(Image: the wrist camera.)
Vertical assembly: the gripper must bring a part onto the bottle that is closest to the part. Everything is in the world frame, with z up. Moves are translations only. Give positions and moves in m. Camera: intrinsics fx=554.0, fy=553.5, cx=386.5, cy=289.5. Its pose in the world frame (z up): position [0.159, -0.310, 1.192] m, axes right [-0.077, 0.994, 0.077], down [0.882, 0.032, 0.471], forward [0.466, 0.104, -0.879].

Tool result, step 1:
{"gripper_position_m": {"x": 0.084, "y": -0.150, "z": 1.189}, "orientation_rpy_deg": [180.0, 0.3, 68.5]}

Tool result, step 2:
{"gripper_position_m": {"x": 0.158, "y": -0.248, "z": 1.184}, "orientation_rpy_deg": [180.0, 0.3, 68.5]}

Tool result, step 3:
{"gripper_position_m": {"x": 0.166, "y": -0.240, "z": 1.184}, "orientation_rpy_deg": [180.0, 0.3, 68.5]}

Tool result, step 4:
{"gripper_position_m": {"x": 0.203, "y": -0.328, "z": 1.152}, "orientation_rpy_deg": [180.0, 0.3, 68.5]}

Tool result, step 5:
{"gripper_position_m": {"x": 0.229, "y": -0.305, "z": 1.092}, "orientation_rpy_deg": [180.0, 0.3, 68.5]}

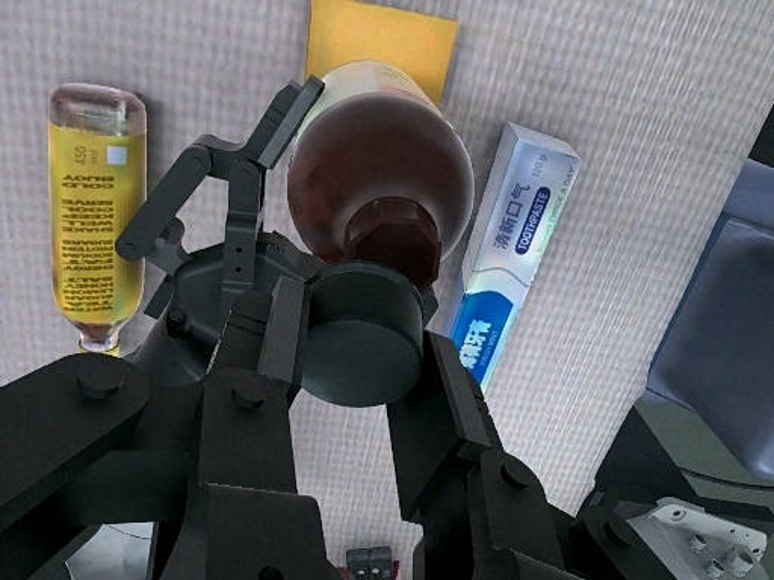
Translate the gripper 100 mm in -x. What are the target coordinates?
{"x": 0.129, "y": -0.305, "z": 1.092}

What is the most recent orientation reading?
[180.0, 0.3, 68.5]

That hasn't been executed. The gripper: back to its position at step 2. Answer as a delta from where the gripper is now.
{"x": -0.071, "y": 0.057, "z": 0.092}
